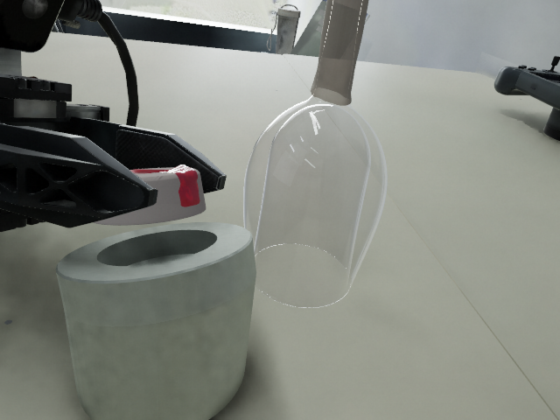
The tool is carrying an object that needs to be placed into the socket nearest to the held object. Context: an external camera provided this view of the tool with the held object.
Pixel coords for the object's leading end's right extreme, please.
(205, 208)
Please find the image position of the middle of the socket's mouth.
(158, 245)
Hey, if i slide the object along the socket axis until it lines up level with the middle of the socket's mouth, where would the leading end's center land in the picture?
(154, 242)
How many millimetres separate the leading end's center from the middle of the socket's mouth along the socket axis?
10.8 mm
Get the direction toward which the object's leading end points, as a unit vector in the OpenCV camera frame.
[0.04, 0.98, 0.18]
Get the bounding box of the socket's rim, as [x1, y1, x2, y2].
[96, 229, 217, 266]
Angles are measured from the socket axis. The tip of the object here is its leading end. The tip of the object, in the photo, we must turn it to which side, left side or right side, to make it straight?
right
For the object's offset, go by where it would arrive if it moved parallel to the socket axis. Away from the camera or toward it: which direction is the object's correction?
Toward the camera.
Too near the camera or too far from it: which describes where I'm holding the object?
Too far from it.
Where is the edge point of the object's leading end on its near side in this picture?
(150, 223)
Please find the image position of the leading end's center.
(149, 213)
